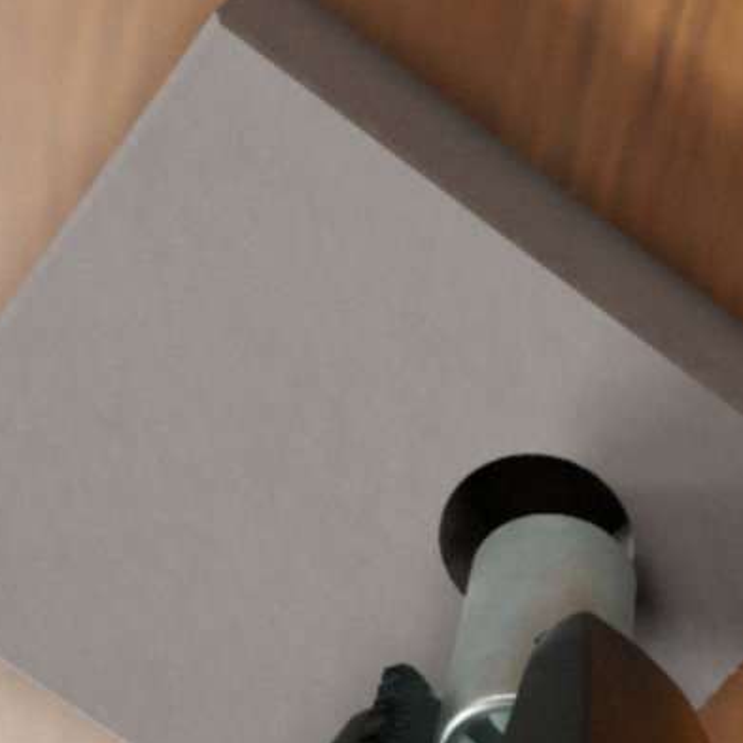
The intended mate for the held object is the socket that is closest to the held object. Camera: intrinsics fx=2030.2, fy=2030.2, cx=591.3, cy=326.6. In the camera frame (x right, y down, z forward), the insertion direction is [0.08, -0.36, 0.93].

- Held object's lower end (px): (554, 576)
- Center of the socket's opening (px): (535, 542)
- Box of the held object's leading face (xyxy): [472, 509, 637, 640]
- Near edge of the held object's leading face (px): (569, 511)
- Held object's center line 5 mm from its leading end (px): (547, 619)
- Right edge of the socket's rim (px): (631, 563)
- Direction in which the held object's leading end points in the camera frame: [0.09, -0.51, 0.85]
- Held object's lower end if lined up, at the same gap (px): (533, 553)
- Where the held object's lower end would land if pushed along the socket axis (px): (556, 565)

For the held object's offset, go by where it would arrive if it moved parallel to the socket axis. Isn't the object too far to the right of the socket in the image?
Yes

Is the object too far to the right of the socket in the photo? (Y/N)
Y

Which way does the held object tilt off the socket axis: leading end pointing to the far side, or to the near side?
Near side

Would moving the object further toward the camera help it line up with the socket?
Yes
